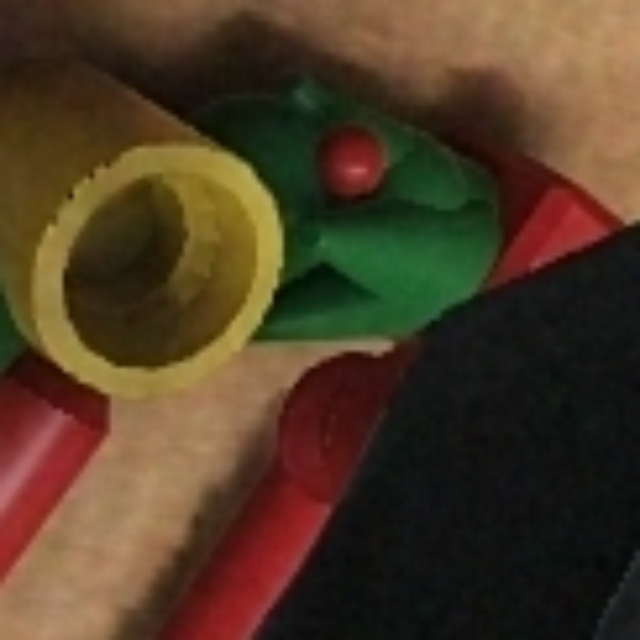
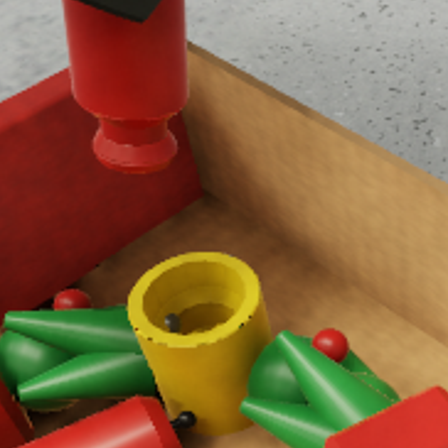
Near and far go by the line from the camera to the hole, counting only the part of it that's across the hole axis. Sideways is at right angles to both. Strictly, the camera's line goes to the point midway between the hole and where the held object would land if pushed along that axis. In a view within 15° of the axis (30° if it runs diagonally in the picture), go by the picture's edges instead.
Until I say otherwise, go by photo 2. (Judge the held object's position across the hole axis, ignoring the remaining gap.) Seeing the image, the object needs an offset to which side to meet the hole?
The right
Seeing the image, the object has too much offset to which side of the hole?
The left
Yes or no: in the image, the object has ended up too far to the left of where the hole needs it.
Yes
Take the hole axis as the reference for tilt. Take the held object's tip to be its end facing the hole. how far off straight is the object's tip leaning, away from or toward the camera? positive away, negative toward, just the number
-6°
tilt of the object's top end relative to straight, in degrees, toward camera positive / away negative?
-6°
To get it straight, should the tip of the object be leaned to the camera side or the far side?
Lean it 6° to the far side.
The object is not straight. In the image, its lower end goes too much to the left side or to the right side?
left
